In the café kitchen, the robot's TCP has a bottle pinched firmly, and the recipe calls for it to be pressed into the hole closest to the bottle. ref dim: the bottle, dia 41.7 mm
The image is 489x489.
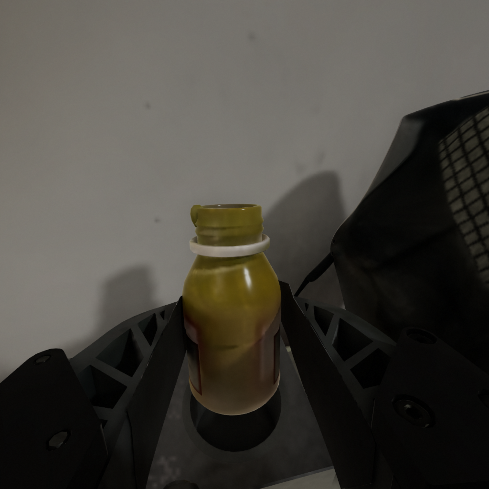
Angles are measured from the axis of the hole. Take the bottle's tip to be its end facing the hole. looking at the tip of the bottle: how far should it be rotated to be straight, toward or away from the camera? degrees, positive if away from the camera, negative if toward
+13°
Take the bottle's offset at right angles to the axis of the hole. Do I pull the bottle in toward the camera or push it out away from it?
Push it out away from the camera, 2.9 mm.
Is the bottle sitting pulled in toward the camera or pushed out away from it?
Pulled in toward the camera, 2.9 mm.
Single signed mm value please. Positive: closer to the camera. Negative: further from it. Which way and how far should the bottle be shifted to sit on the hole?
-2.9
